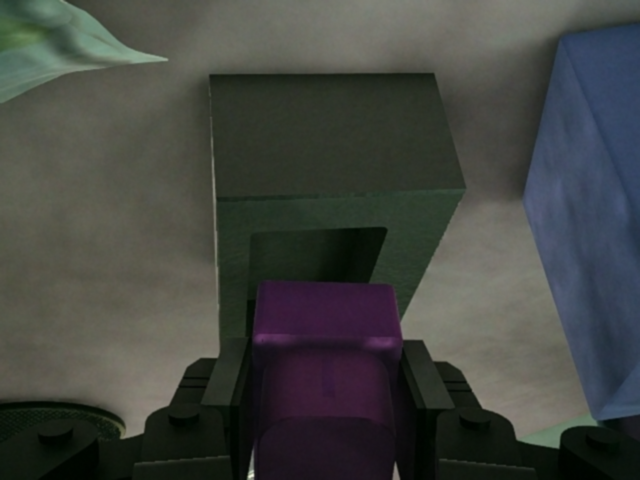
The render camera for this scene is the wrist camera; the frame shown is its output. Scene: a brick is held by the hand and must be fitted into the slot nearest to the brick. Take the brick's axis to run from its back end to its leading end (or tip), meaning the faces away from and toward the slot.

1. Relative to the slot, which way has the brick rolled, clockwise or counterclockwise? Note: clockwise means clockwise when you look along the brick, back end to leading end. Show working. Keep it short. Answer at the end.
Across its leading end, its midline runs from (258, 385) to (382, 388)
Matched to the slot, that would run from (258, 383) to (382, 390)
So it's rolled about 2° counterclockwise
Final answer: counterclockwise
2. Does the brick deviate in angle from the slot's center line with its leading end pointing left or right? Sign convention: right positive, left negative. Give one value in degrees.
5
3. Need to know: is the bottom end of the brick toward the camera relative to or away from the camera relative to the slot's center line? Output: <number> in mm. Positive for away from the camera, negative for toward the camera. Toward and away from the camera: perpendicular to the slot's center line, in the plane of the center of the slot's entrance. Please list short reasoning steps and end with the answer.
Leading end at (320, 387), slot at (307, 295)
Gap along the axis ≈ 24.9 mm
Pushed straight in, it lands at (309, 295)
Its miss has a component of 0.4 px away from the camera
Scale that way ≈ 1.72 px/mm
Offset = 0.4 / 1.72 = 0.2 mm
Final answer: 0.2
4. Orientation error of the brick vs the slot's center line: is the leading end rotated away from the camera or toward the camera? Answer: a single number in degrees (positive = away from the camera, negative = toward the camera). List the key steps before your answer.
If it were straight, the brick would be seen about 71° from end-on
It's seen about 44° from end-on
Its back end leans 71 - 44 = 27° toward the camera, so its leading end points away from the camera
Final answer: 27
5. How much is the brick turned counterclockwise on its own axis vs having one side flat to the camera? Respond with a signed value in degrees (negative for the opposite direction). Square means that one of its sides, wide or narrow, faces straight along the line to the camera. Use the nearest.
-3
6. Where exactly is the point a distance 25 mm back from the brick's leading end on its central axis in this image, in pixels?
(321, 471)
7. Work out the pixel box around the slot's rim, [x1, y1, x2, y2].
[244, 226, 389, 347]
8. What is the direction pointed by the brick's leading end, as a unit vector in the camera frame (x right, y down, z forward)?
[-0.01, -0.53, 0.85]
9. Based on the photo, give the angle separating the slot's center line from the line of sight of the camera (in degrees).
64 degrees
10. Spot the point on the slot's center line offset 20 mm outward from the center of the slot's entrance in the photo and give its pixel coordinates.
(316, 368)
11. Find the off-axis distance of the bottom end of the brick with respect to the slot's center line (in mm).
0.5 mm
